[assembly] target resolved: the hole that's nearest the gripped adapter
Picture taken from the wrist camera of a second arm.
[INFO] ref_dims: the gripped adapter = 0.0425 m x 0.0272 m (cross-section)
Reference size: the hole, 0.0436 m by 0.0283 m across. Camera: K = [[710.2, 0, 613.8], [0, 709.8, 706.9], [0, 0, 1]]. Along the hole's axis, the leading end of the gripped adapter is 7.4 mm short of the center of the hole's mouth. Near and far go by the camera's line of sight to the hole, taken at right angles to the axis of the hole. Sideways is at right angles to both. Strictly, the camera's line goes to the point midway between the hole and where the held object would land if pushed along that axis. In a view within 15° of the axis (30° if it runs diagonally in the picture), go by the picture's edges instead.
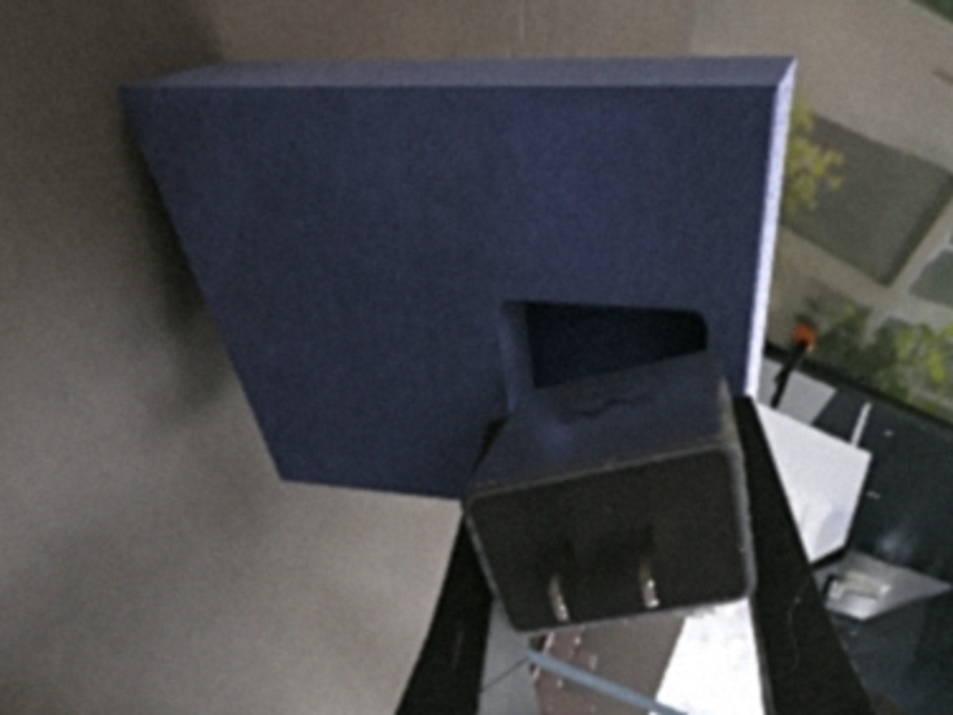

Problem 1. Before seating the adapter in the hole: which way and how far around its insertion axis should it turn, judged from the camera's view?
clockwise 13°
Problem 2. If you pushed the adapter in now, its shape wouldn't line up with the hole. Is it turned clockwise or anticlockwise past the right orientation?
It's turned anticlockwise past it.
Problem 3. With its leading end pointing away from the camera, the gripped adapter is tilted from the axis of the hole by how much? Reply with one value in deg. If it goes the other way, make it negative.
13
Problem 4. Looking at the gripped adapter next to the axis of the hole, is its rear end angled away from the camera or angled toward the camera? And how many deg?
Toward, 13 degrees
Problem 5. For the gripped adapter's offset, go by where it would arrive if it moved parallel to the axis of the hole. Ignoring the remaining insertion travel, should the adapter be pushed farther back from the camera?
No.
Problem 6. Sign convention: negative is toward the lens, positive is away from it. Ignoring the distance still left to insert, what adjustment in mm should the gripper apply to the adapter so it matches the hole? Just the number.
-4
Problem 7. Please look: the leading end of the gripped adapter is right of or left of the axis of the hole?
Right
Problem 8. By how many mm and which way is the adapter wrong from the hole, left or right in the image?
11 mm right
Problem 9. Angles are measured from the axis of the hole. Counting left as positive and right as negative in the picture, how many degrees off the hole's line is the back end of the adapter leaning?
-5°
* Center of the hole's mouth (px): [601, 377]
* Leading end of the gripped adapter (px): [628, 438]
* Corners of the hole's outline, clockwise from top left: [493, 298], [709, 310], [700, 450], [512, 433]
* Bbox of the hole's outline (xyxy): [493, 298, 709, 450]
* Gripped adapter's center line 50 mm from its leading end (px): [611, 543]
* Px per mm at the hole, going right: 4.9
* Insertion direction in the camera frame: [0.24, -0.72, 0.65]
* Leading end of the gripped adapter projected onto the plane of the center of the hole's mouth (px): [636, 422]
